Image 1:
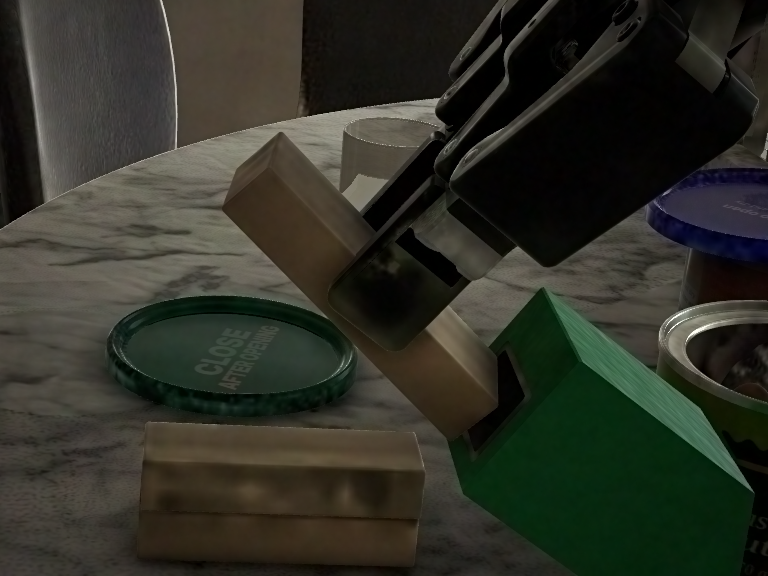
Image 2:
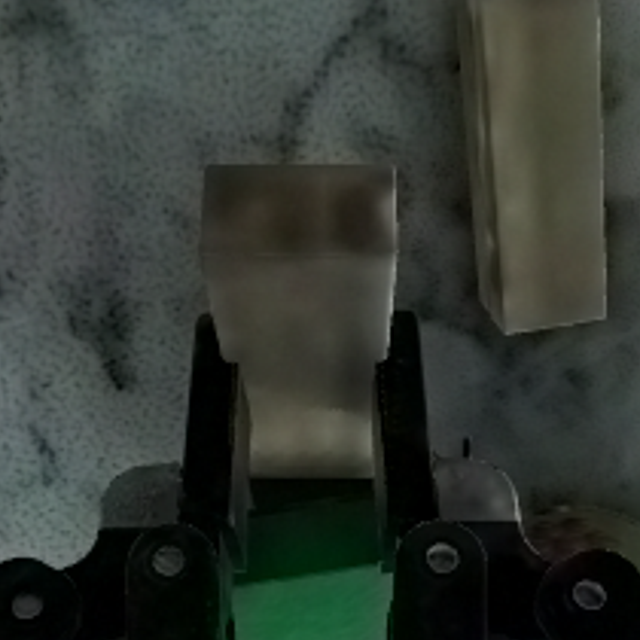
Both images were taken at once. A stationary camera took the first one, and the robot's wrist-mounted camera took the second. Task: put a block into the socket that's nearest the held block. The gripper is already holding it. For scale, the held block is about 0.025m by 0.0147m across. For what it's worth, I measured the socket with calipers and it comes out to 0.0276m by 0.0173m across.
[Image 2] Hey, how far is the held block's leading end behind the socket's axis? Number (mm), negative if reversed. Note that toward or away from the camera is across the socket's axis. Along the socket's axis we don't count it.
2.6
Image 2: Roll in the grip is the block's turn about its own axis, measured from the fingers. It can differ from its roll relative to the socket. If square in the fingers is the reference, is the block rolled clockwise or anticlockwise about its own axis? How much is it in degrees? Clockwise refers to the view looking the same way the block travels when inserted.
1 degree clockwise
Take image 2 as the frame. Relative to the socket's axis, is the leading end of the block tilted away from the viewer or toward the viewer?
Away
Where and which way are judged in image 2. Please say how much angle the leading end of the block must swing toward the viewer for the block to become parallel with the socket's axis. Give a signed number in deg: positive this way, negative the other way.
9
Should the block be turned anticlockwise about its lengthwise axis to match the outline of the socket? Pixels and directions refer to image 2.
Yes
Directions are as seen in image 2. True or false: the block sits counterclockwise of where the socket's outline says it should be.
False.
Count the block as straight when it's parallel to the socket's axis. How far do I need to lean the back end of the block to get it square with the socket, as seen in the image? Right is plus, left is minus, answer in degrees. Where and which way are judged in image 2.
-3°
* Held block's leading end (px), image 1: (475, 399)
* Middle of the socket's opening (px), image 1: (490, 399)
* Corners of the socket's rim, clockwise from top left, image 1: (505, 348), (525, 396), (474, 452), (458, 401)
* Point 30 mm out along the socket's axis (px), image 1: (391, 326)
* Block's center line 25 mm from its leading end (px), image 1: (403, 325)
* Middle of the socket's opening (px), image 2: (304, 463)
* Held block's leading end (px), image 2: (312, 444)
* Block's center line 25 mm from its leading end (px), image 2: (309, 388)
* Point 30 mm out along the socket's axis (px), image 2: (286, 375)
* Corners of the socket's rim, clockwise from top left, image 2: (232, 437), (365, 416), (379, 489), (240, 511)
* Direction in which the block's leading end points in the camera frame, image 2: [0.02, 0.38, 0.93]
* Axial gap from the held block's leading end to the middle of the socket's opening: 1.9 mm
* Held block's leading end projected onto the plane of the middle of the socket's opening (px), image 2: (313, 449)
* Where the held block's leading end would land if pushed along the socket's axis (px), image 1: (481, 403)
